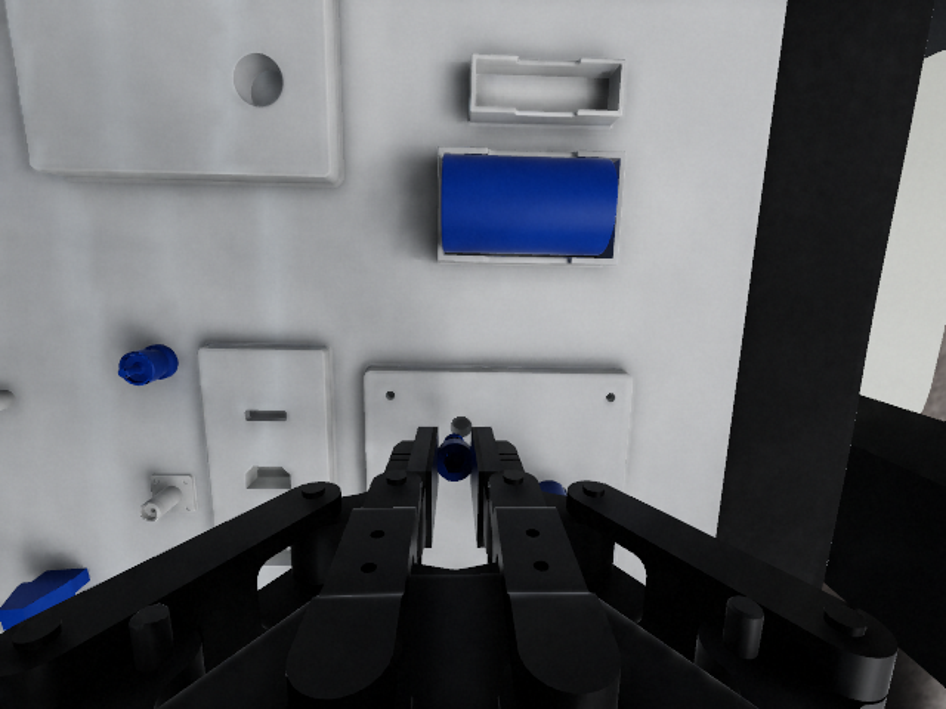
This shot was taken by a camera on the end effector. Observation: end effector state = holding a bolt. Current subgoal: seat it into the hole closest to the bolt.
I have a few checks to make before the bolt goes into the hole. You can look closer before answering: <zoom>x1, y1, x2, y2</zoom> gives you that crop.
<zoom>380, 370, 530, 520</zoom>
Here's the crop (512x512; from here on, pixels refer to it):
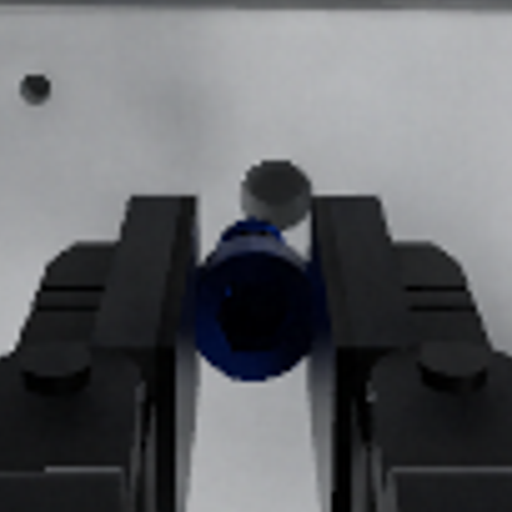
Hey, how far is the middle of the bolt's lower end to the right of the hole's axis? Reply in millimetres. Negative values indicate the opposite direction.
-3
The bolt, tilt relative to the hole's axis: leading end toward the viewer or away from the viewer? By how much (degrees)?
away, 10 degrees
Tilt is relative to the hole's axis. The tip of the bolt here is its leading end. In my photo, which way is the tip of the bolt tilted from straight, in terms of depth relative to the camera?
Away from the camera
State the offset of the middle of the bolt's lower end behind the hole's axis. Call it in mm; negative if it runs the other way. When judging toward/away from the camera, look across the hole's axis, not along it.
+2
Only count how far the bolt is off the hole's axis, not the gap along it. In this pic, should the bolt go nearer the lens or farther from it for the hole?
Nearer
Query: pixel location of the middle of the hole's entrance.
(275, 196)
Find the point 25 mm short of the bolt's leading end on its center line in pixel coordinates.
(254, 308)
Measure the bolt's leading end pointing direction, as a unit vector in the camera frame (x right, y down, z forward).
[-0.05, -0.02, 1.00]
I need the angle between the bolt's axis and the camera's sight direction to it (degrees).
12 degrees
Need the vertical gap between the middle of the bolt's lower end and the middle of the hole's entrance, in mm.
14 mm
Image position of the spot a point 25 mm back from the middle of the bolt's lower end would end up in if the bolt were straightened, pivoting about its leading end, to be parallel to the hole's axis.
(247, 351)
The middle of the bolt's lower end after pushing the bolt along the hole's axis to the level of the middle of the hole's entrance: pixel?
(252, 210)
